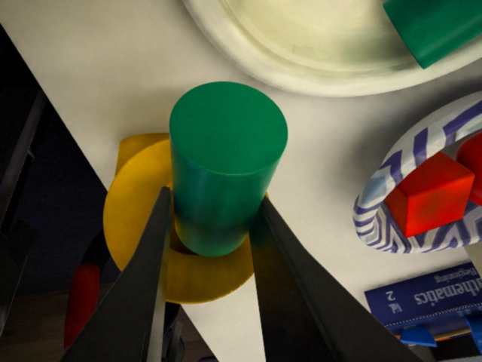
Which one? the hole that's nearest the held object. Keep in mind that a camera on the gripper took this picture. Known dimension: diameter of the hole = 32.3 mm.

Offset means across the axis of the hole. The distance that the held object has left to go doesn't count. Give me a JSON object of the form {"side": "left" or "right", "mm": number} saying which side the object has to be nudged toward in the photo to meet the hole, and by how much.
{"side": "left", "mm": 6.9}

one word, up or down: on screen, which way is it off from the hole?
down

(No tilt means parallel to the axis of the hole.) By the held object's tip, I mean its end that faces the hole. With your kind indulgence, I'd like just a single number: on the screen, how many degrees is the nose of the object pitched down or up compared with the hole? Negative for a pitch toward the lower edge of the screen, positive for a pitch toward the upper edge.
-13°

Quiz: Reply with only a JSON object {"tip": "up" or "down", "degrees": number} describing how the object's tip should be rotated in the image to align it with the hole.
{"tip": "up", "degrees": 13}

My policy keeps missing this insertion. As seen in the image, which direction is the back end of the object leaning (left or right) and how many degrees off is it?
Left, 7 degrees

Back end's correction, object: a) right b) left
a

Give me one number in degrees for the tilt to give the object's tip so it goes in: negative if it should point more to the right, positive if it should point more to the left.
+7°
